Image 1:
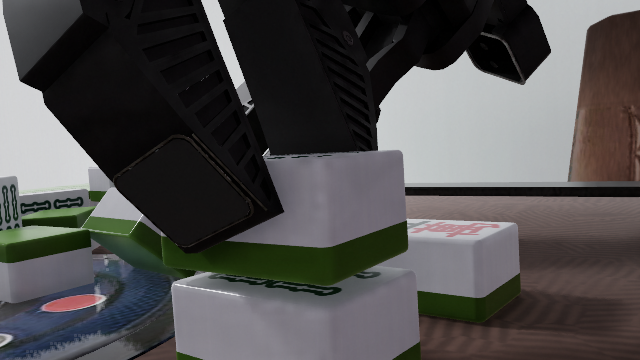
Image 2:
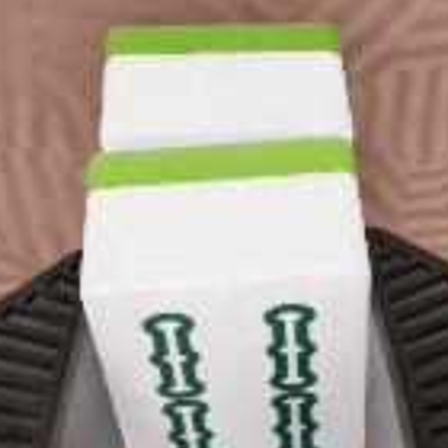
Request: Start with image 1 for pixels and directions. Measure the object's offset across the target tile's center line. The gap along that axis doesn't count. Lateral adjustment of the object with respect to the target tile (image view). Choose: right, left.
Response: Right
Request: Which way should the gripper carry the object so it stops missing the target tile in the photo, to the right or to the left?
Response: It should carry it to the right.
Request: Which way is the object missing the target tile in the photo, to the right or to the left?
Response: It's missing it to the left.
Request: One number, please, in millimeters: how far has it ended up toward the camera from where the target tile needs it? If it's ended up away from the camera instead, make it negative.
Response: -1.5 mm
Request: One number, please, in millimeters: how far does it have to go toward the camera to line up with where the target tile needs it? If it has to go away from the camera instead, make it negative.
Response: +1.5 mm
